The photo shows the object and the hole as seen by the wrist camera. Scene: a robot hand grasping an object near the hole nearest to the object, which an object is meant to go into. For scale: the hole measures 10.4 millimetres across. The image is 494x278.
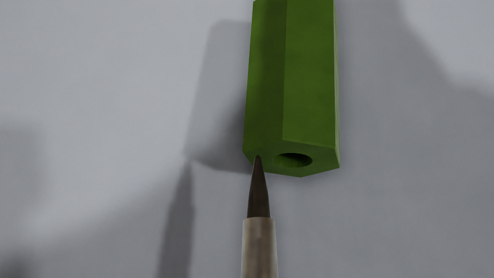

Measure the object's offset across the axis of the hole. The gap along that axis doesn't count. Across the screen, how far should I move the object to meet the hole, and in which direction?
9 mm to the right

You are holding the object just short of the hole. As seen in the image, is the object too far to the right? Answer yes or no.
No

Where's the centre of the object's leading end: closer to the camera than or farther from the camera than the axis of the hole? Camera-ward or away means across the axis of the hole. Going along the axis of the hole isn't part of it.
Closer

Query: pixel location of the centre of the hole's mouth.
x=292, y=160

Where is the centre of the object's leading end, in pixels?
x=257, y=154

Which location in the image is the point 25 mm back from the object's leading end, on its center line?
x=259, y=255

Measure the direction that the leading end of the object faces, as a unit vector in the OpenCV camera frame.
[0.00, -0.92, 0.39]

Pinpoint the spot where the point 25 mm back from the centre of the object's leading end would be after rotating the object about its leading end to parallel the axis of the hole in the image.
x=252, y=255

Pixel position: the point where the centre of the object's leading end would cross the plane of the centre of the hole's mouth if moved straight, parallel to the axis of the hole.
x=258, y=150
